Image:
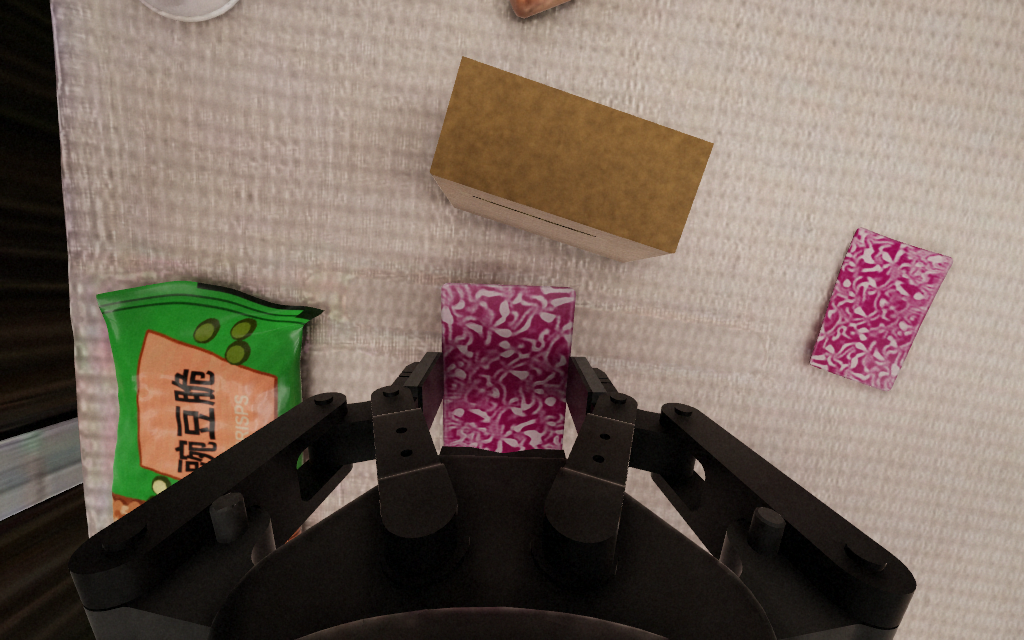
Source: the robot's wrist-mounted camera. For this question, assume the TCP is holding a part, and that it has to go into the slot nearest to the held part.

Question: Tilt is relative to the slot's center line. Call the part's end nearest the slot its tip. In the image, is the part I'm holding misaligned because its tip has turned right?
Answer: No

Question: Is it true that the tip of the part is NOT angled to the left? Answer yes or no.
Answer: no

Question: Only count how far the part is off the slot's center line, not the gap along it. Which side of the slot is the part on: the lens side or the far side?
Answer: the lens side

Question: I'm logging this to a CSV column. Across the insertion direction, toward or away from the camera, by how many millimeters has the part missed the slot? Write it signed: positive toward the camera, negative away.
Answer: 12.7

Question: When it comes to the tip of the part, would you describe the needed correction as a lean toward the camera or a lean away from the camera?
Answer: Away

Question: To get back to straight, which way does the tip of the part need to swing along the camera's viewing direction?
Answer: Away from the camera

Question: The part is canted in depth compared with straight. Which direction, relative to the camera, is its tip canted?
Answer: Toward the camera

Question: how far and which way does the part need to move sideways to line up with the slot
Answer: 1.8 mm right

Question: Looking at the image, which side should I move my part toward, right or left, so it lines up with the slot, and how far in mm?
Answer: Right, 1.8 mm
